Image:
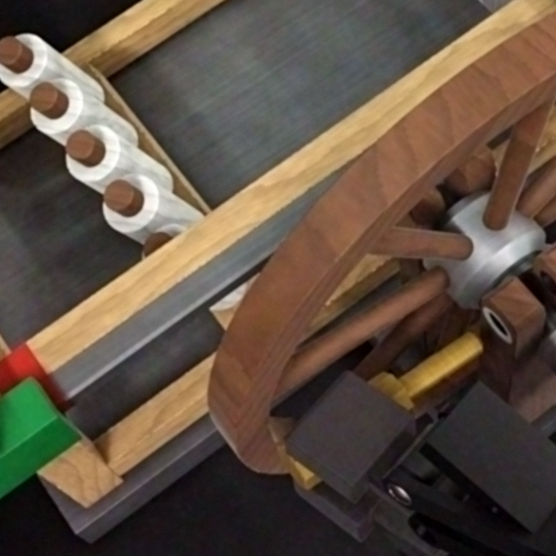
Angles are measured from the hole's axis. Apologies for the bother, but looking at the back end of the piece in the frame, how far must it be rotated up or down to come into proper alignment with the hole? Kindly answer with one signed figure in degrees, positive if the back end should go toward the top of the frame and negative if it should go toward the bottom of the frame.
-3°
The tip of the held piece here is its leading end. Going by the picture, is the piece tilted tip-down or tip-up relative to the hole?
tip-down
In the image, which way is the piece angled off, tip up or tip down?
Tip down
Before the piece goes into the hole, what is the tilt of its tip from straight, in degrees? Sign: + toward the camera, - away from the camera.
-9°
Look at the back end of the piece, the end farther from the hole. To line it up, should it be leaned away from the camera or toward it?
Away
